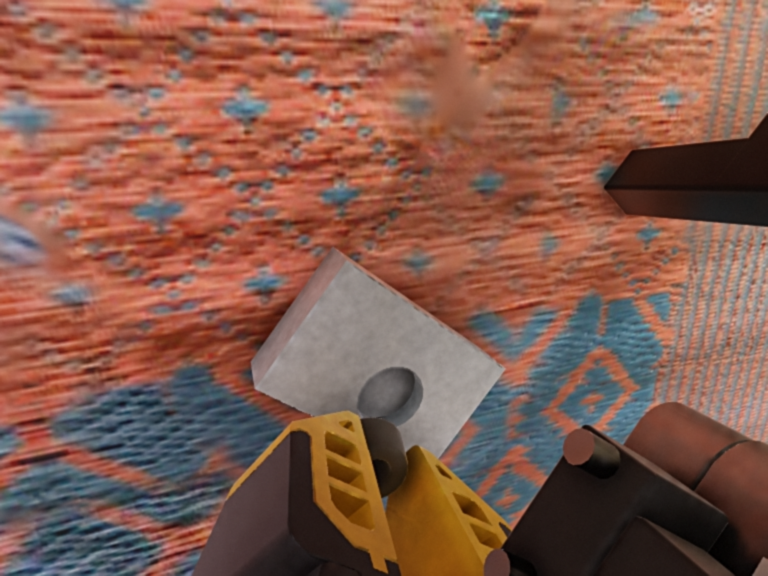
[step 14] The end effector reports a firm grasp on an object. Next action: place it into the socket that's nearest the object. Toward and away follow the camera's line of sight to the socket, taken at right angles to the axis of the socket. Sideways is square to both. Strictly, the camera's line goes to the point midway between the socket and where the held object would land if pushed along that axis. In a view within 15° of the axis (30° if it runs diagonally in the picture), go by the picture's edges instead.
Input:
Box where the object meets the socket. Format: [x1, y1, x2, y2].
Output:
[270, 350, 490, 570]
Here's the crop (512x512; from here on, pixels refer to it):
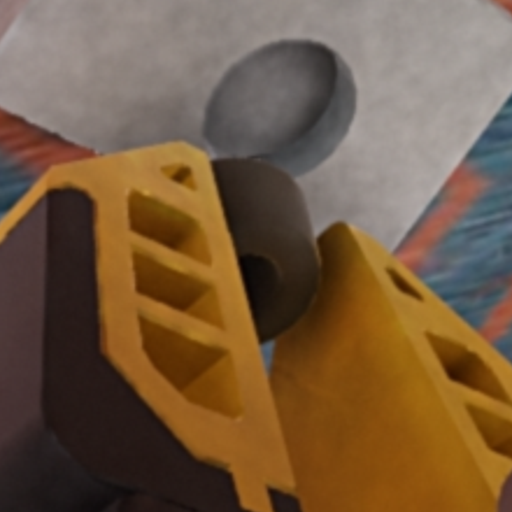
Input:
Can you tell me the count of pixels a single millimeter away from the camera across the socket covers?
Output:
5.1
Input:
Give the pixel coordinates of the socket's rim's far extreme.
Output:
(312, 170)
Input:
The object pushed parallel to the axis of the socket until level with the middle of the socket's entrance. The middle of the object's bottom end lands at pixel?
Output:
(202, 177)
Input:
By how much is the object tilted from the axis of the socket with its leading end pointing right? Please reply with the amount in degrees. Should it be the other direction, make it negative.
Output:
8
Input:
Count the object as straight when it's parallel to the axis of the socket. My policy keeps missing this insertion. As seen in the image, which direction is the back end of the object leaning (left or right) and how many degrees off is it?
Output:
Left, 8 degrees
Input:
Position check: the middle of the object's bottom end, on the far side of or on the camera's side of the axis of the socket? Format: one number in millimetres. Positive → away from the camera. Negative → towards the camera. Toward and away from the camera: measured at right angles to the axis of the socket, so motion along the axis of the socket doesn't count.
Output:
3
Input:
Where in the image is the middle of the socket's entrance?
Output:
(281, 113)
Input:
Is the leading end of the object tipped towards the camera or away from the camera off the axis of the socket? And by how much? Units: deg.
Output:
Towards, 1°
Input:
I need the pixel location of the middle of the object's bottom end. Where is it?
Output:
(224, 222)
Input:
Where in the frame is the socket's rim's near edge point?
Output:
(248, 51)
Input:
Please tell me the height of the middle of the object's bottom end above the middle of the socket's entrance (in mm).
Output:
12 mm
